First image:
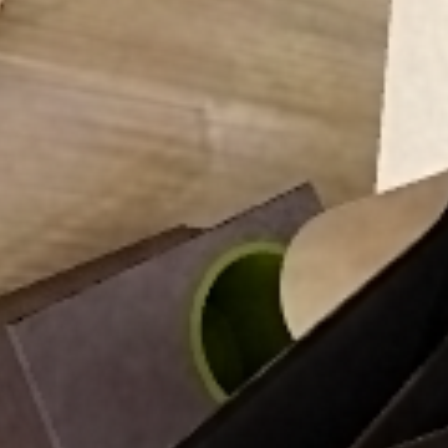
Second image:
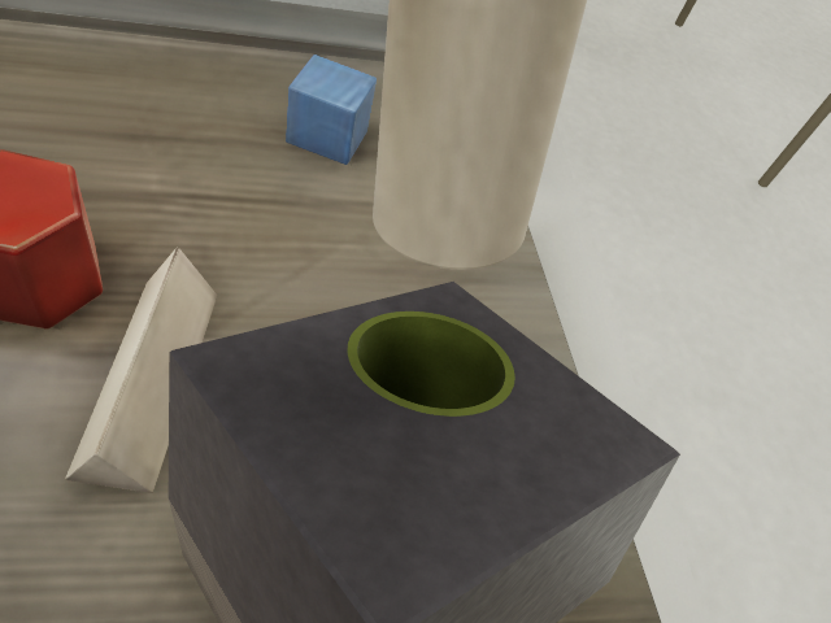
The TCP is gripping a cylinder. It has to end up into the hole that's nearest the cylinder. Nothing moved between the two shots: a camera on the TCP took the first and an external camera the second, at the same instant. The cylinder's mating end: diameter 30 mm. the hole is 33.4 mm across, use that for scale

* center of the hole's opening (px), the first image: (270, 329)
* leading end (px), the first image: (349, 287)
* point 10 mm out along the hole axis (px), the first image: (297, 318)
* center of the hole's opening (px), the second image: (432, 358)
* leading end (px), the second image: (448, 223)
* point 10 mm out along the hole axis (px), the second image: (442, 321)
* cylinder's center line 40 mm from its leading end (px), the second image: (484, 11)
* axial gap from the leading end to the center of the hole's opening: 32.4 mm
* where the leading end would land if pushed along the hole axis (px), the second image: (415, 356)
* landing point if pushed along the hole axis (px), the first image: (255, 326)

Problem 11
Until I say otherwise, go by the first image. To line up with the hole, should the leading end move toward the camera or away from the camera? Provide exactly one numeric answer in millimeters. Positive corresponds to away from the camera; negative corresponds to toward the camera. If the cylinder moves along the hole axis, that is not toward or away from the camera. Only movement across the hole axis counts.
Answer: 3.3

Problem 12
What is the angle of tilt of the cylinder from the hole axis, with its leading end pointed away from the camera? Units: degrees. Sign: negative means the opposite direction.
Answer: 10

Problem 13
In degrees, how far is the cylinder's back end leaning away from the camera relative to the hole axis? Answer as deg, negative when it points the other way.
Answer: -10

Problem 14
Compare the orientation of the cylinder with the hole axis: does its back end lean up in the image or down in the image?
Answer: down

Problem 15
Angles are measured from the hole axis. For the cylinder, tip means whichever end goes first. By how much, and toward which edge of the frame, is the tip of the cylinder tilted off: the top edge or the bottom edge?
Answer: 6° toward the top edge
